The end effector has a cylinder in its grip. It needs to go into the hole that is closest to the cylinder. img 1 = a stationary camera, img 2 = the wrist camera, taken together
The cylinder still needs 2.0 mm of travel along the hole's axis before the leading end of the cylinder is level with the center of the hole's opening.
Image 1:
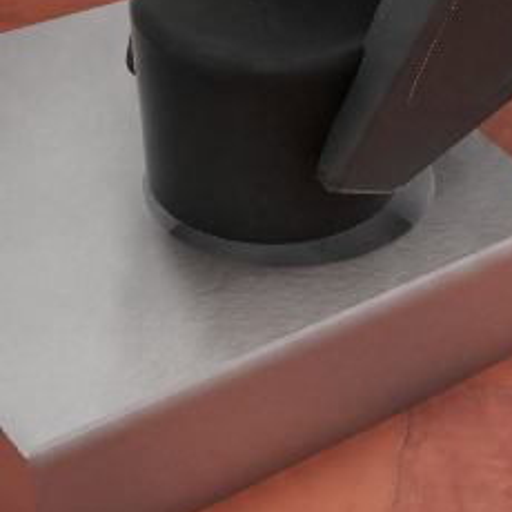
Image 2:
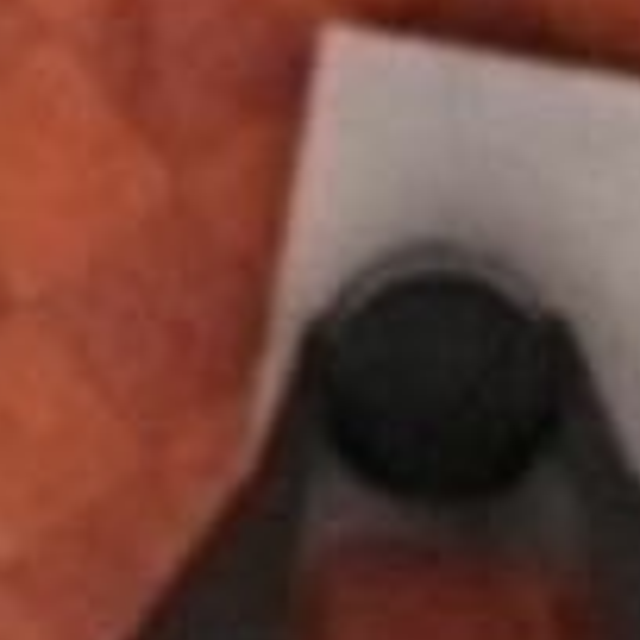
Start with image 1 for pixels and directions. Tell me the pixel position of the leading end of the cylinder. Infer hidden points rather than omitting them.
x=277, y=170
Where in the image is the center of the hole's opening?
x=291, y=178
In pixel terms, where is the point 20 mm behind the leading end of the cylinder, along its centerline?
x=271, y=21
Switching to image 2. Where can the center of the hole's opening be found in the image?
x=436, y=366
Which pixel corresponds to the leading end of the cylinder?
x=438, y=355
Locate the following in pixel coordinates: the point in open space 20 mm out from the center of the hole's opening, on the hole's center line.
x=436, y=399
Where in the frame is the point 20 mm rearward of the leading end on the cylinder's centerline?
x=438, y=387
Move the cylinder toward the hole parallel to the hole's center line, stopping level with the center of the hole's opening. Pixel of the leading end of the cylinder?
x=438, y=352
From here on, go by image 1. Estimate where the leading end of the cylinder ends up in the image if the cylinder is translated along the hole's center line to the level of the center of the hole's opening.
x=277, y=184
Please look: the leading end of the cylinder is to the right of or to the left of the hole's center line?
left
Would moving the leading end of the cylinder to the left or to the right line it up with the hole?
right
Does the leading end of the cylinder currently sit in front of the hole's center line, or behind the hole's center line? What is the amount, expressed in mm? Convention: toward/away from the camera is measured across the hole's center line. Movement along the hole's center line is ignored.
in front, 1.0 mm
